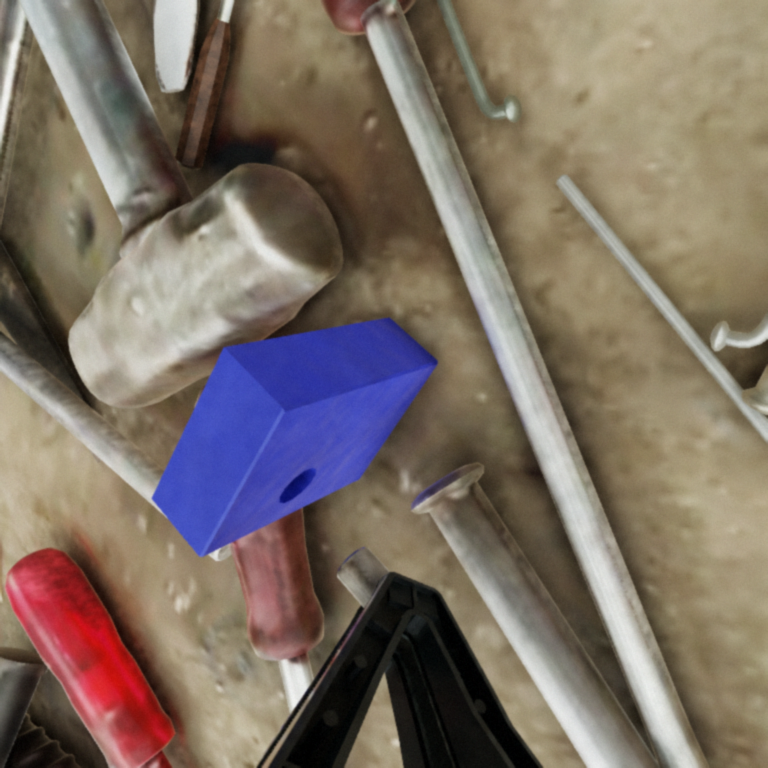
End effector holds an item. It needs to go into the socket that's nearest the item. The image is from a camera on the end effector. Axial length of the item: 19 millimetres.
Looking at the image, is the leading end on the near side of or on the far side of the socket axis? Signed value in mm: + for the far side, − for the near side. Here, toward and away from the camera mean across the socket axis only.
2.5
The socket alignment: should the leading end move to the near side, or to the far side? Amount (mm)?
Near side, 2.5 mm
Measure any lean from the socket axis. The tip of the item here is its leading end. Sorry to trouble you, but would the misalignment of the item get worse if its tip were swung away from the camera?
Yes
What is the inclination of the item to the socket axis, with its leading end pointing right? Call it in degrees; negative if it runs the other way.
1
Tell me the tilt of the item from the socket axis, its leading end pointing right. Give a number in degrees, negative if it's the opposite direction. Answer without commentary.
1
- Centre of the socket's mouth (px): [298, 485]
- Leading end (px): [351, 560]
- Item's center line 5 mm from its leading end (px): [365, 576]
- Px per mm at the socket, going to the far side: 1.2
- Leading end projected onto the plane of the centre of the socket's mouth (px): [291, 495]
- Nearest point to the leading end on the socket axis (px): [358, 550]
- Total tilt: 4°
